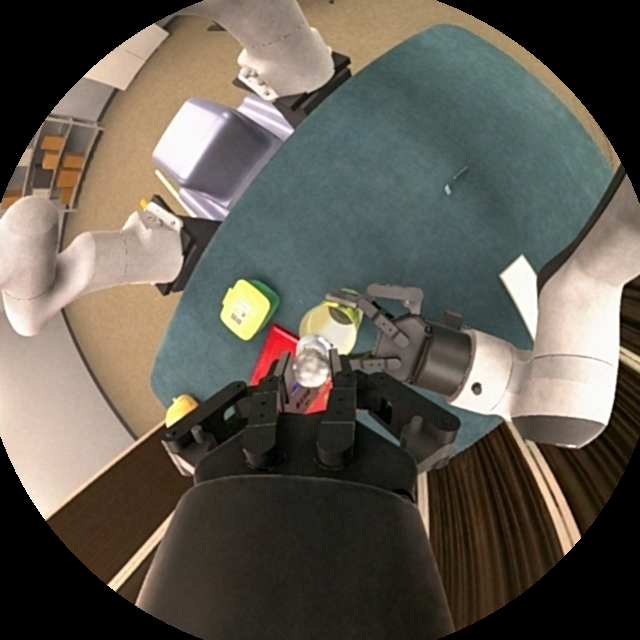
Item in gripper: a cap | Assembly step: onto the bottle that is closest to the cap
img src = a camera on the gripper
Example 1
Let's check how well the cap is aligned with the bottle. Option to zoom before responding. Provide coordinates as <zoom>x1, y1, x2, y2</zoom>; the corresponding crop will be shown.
<zoom>250, 310, 350, 410</zoom>
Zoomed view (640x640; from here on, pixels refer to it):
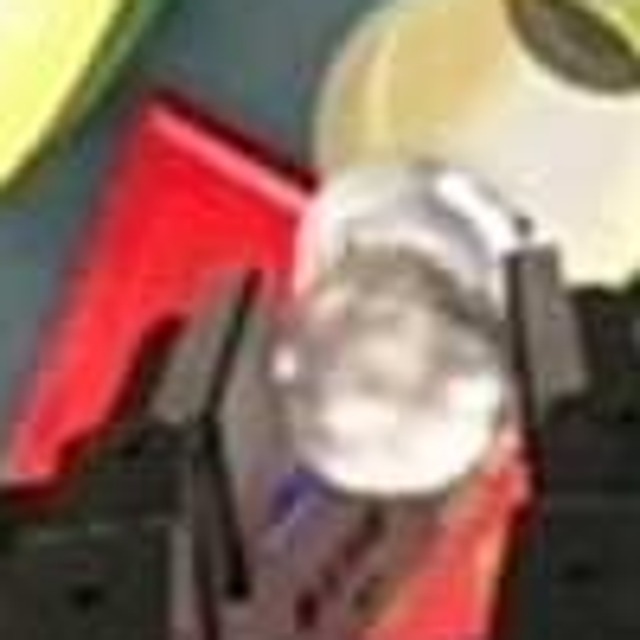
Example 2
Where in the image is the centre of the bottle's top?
(386, 303)
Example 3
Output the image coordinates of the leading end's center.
(395, 353)
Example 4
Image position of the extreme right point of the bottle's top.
(481, 314)
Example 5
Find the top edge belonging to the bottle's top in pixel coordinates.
(385, 212)
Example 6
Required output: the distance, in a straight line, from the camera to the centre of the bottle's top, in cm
19.3 cm
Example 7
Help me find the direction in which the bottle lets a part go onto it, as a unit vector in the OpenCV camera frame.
[0.26, -0.25, 0.93]
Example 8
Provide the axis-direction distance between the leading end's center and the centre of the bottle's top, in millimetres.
12.6 mm
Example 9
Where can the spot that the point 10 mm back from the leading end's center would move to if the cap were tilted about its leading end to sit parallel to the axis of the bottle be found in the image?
(369, 390)
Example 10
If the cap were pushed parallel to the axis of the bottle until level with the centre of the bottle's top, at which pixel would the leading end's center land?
(423, 311)
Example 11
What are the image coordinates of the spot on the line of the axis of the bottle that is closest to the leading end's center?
(355, 345)
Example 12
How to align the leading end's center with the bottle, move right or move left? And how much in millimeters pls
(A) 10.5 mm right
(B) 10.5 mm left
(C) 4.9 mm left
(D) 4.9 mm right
C
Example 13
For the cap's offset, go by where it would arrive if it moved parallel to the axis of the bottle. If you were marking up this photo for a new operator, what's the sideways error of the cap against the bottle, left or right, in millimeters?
Right, 4.9 mm
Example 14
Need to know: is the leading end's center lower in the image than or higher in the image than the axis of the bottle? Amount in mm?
lower, 0.5 mm
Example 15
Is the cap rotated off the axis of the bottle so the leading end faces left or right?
left
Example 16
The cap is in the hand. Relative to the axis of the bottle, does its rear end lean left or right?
right
